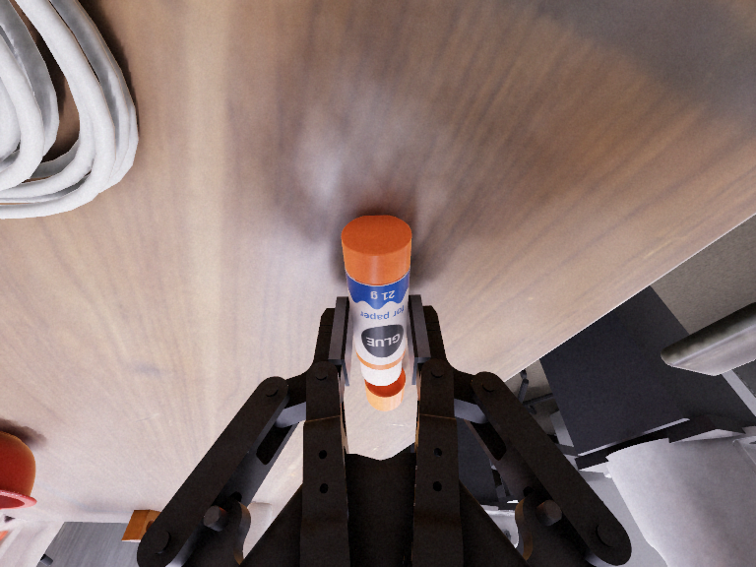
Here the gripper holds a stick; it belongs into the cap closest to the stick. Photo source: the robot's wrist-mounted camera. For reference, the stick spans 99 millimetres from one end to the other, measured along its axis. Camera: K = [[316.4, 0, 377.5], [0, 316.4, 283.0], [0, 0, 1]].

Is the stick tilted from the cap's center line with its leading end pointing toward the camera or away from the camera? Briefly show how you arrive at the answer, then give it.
If it were straight, the stick would be seen about 28° from end-on
It's seen about 31° from end-on
Its tail end leans 31 - 28 = 3° away from the camera, so its leading end points toward the camera
=> toward

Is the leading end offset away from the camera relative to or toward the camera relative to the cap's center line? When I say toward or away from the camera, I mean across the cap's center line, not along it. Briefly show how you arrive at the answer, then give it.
Leading end at [381, 367], cap at [385, 377]
Gap along the axis ≈ 22.4 mm
Pushed straight in, it lands at [381, 383]
Its miss has a component of 6.6 px toward the camera
Scale that way ≈ 1.41 px/mm
Offset = 6.6 / 1.41 = 4.7 mm
=> toward
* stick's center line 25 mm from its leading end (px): [380, 343]
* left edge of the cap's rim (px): [366, 377]
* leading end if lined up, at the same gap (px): [385, 360]
